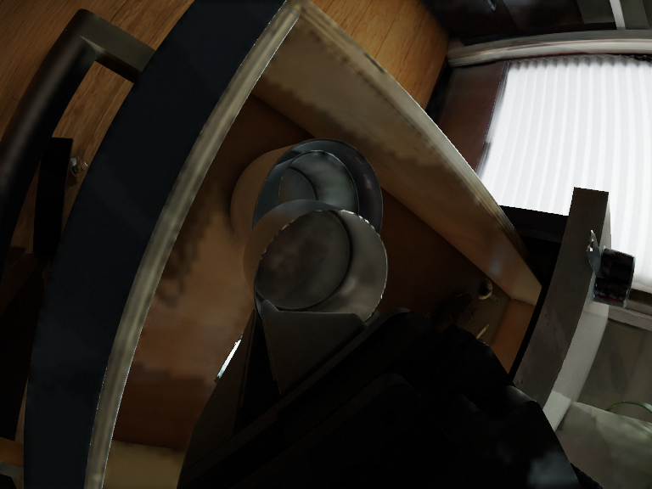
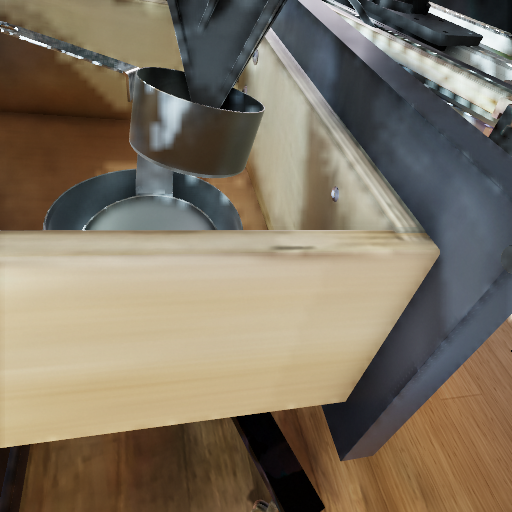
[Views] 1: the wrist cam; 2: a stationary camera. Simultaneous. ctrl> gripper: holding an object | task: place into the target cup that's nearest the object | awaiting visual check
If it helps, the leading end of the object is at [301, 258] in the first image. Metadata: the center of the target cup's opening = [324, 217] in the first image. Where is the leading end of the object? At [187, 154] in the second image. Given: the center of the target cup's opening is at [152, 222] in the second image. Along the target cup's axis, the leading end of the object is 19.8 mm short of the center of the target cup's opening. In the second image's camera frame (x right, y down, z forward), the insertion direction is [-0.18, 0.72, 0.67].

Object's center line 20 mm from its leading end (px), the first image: [317, 273]
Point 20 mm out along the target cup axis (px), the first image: [348, 222]
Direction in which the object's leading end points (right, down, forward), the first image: [-0.39, -0.26, 0.88]
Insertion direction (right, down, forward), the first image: [-0.58, -0.19, 0.79]
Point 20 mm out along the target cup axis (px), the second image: [152, 184]
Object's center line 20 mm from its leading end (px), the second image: [197, 111]
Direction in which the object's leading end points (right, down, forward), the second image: [-0.30, 0.81, 0.50]
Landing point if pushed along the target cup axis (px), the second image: [184, 190]
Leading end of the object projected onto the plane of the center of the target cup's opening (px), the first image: [280, 249]
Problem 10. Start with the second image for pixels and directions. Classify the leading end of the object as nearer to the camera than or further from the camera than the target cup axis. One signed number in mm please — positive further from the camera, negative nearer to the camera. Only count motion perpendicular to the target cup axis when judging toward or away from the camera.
26.3
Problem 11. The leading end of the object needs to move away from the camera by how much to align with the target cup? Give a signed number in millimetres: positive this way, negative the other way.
-26.3
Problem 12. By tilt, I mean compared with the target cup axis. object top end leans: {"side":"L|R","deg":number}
{"side":"R","deg":8}
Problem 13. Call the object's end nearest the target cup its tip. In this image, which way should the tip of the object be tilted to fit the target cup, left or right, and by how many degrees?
Right, 8 degrees
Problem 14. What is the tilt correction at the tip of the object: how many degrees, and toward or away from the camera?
10° away from the camera
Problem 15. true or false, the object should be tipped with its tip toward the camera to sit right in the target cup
false
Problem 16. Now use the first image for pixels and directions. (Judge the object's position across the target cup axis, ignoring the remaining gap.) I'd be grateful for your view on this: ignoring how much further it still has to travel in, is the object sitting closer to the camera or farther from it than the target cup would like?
closer
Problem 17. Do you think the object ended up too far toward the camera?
Yes
